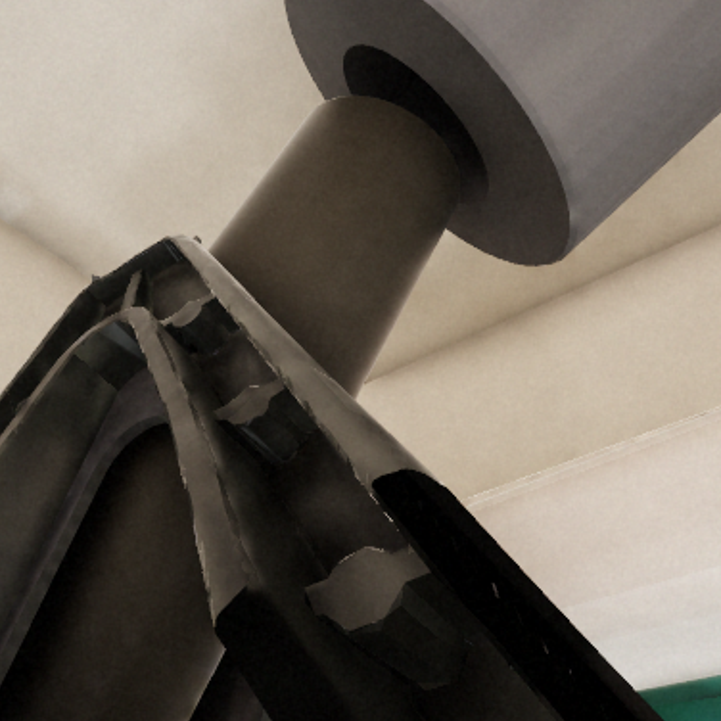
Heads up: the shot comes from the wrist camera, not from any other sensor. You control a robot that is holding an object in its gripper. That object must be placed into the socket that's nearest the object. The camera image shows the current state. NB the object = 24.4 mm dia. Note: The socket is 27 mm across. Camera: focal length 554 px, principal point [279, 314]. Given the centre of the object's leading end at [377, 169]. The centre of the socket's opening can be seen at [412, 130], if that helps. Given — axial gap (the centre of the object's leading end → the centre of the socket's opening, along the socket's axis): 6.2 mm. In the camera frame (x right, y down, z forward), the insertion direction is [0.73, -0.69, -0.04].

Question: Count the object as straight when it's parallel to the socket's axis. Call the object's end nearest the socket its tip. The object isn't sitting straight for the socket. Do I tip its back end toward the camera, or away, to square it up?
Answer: Away
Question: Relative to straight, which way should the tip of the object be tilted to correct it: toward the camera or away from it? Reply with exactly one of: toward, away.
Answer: toward
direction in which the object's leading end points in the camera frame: [0.49, -0.78, 0.40]
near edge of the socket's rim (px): [443, 99]
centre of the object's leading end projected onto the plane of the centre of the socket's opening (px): [409, 138]
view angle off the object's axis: 49°
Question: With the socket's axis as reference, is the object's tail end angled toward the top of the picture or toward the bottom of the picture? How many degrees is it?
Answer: down, 11°
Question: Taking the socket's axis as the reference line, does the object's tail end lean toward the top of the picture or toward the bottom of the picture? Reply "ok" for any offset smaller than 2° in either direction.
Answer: down
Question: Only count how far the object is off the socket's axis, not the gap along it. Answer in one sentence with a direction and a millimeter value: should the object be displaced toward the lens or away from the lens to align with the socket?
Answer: It should be displaced 2.8 mm toward the lens.
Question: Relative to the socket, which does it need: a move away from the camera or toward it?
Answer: toward
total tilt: 29°
